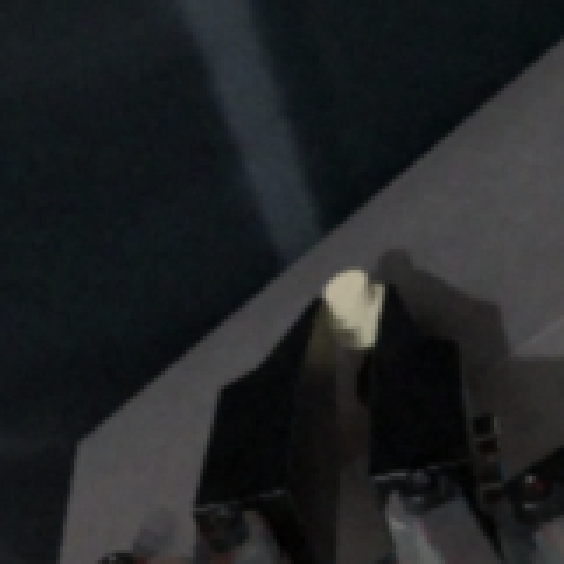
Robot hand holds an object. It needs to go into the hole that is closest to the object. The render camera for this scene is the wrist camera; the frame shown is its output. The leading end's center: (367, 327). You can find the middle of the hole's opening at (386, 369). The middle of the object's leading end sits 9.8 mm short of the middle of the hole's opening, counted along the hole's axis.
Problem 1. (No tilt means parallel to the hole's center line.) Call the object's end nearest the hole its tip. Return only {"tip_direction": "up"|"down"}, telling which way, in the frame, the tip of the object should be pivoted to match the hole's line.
{"tip_direction": "up"}

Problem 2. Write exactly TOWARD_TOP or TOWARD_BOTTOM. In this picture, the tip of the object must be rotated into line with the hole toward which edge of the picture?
TOWARD_TOP

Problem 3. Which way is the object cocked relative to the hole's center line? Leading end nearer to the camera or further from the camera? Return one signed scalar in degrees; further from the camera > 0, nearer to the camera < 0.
8

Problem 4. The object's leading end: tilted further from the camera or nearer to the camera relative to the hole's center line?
further
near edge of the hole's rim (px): (407, 384)
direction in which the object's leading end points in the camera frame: [0.36, 0.71, 0.61]
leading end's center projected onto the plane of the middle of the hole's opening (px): (404, 352)
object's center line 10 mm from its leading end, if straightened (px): (327, 299)
